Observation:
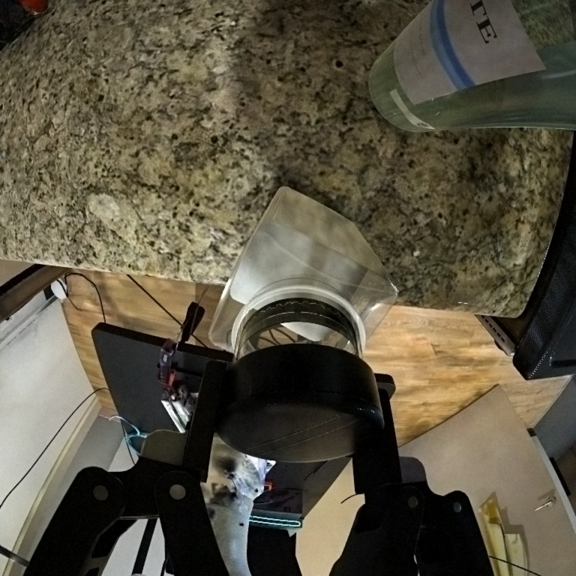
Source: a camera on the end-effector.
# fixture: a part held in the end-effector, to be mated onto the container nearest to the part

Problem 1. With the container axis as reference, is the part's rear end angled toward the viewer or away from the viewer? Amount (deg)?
away, 11°
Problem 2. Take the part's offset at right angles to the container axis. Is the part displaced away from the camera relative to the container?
Yes
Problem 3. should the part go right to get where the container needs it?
no
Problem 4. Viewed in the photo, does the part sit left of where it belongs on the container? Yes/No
No
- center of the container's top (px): (298, 373)
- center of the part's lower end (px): (299, 391)
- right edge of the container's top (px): (363, 372)
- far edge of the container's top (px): (297, 413)
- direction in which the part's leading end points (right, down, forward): [0.02, -0.61, 0.79]
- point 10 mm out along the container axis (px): (297, 393)
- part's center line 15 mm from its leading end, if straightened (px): (298, 424)
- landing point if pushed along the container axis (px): (299, 380)
